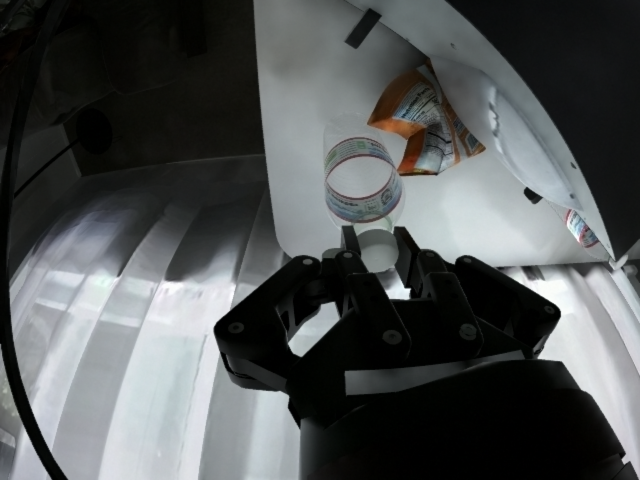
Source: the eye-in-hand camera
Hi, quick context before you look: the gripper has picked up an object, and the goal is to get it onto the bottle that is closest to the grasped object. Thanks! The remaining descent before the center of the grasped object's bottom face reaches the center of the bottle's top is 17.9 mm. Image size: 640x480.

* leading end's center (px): (374,245)
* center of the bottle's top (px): (371,229)
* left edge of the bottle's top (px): (350,233)
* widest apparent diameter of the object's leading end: 45 px
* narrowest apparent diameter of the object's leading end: 30 px
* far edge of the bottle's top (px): (374,244)
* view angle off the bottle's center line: 41 deg
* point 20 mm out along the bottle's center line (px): (375,250)
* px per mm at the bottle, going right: 1.5
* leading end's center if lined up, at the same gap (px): (374,247)
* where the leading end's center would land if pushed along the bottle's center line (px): (370,226)
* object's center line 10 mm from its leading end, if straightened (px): (376,257)
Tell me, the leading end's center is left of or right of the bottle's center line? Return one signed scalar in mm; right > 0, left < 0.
0
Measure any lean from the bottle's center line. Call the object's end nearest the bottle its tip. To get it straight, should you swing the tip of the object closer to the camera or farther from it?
farther
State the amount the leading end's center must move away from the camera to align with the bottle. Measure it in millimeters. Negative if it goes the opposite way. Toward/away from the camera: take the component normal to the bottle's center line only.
2
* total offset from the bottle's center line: 2 mm
